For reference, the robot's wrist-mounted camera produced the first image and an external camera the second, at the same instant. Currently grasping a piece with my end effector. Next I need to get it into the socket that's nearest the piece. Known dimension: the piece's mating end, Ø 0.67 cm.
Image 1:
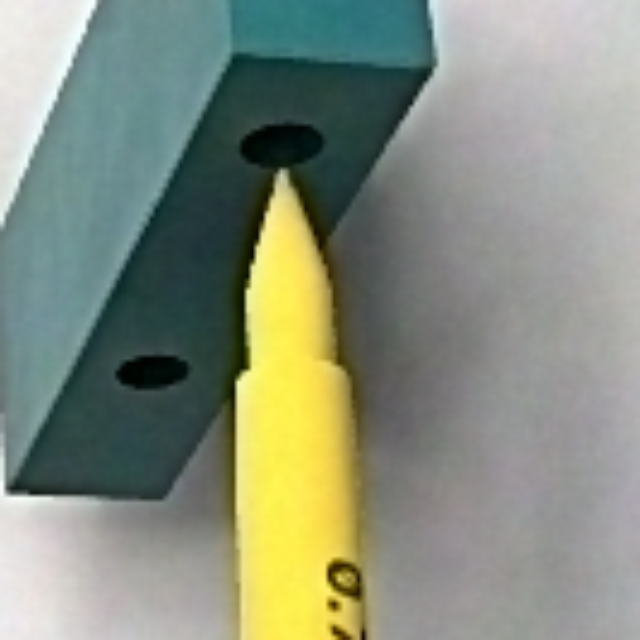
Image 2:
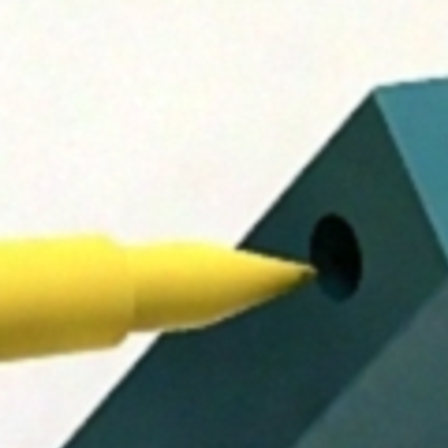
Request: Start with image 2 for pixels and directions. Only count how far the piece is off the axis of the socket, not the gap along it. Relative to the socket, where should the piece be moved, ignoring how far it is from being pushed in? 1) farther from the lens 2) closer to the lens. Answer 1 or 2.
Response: 2
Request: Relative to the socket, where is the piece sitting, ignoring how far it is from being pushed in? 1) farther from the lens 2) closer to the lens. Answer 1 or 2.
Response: 1
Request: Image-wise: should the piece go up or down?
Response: Up
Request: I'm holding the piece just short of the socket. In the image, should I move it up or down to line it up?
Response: up
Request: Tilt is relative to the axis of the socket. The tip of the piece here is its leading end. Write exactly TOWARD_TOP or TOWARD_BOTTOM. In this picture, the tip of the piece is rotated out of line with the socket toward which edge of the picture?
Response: TOWARD_BOTTOM
